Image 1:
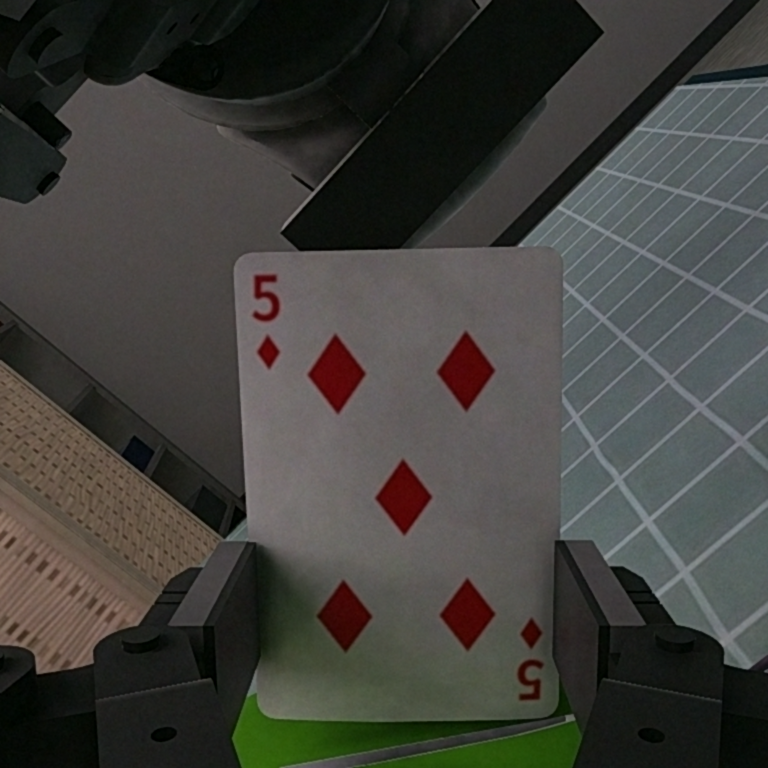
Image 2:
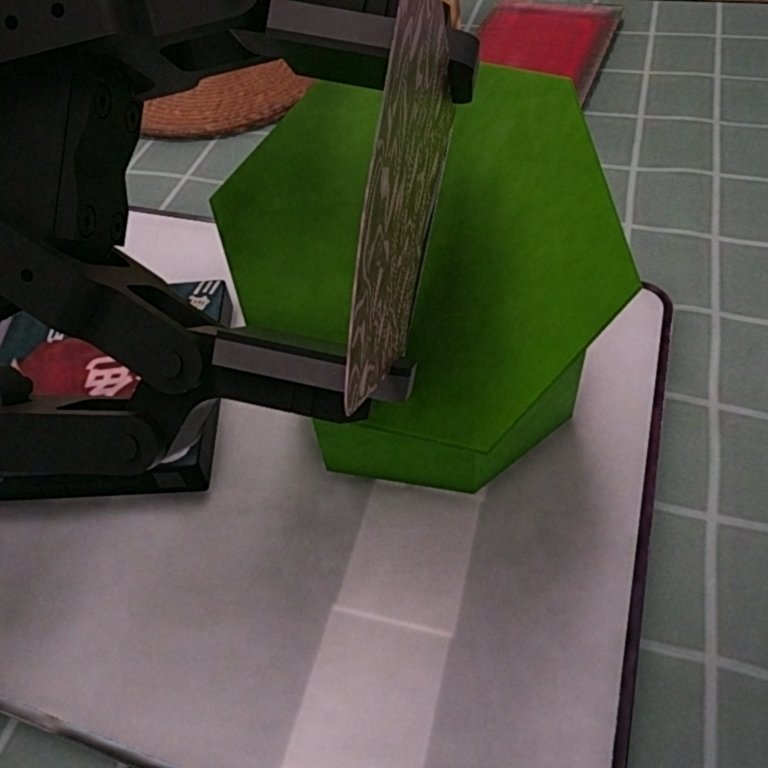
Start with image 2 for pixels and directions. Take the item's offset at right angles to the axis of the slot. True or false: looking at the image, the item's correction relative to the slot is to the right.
False
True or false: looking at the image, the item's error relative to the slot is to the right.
True
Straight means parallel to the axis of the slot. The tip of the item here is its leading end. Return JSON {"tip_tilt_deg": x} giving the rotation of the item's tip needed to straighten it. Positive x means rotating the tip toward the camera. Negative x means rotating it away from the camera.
{"tip_tilt_deg": 10.1}
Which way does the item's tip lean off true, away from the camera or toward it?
Away
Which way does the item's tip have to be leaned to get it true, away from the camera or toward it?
Toward
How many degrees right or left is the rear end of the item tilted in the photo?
3.3° left.
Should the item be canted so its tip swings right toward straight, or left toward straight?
Left
